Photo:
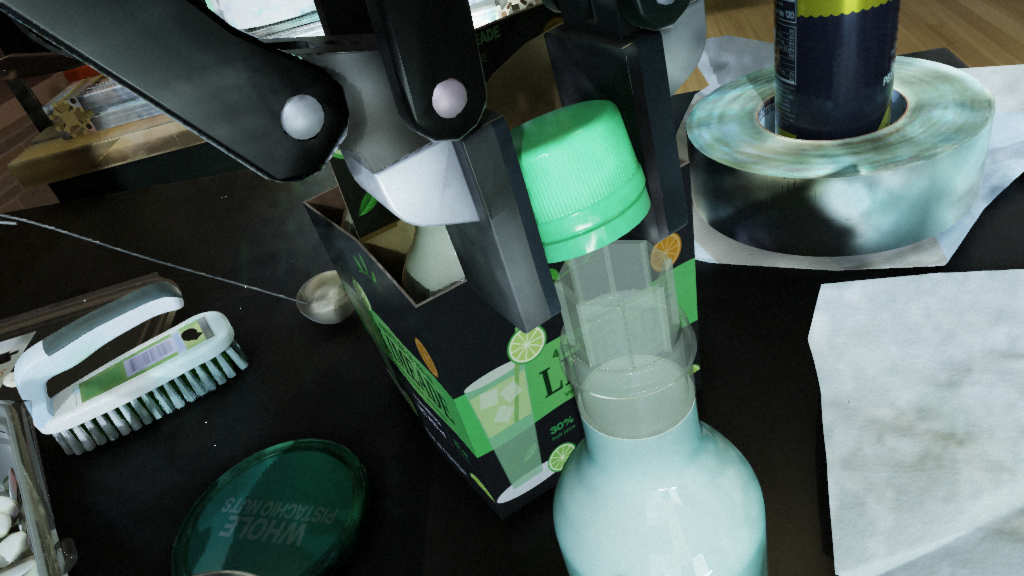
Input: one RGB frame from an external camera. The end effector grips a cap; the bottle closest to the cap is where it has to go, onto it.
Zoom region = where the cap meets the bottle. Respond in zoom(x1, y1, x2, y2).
zoom(510, 50, 760, 300)
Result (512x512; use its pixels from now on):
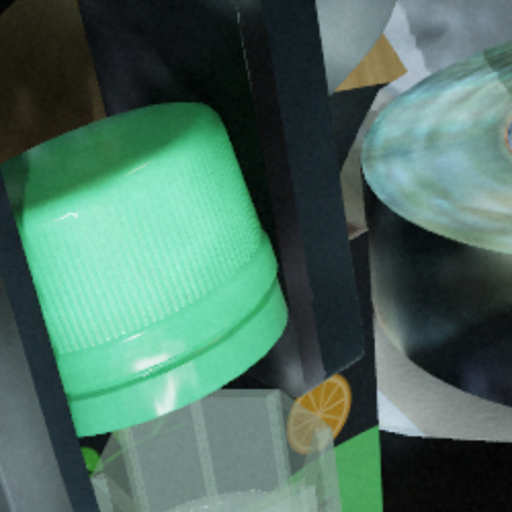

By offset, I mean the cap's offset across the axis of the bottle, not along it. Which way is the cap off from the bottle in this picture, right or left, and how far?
Left, 4 mm

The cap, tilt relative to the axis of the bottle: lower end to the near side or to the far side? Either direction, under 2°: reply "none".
Near side

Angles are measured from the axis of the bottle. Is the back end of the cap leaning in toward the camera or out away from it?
away

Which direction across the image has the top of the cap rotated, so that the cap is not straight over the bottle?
Left

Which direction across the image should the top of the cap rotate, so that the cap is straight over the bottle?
Right

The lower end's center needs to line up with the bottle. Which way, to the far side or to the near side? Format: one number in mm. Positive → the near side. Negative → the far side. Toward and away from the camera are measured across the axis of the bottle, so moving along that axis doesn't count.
4

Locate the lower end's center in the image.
(146, 362)

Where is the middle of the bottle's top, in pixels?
(210, 453)

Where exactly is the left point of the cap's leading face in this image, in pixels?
(11, 413)

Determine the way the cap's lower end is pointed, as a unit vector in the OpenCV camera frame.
[0.39, 0.83, 0.39]

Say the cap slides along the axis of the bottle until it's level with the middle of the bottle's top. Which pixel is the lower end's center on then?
(161, 434)
